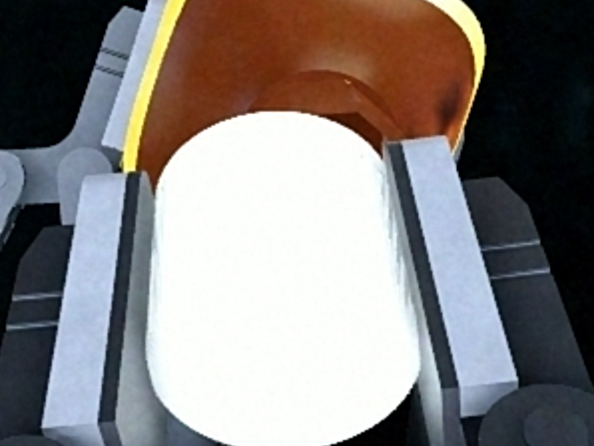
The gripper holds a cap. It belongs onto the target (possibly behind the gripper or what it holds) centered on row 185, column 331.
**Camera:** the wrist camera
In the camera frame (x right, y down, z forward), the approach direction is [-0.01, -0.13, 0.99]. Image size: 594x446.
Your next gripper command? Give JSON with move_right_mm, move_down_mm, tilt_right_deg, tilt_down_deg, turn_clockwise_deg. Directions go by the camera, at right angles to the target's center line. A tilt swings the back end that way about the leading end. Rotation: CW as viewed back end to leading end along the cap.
{"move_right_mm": 7.8, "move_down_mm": -0.2, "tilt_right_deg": -1, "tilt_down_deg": -27, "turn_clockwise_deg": 0}

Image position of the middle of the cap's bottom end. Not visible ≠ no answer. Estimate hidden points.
(274, 207)

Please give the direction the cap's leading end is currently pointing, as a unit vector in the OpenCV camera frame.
[-0.02, -0.57, 0.82]

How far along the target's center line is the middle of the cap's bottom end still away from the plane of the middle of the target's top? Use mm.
Can't tell exactly from nearly end-on: roughly 2 to 18 mm. A look from the side would help.

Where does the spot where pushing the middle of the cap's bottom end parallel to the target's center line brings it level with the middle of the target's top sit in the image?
(271, 187)

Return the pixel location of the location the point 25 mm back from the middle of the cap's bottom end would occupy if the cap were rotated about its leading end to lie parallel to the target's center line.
(282, 267)

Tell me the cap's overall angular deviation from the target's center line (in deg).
27.0°

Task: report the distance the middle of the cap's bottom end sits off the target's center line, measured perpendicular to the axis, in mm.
7.8 mm
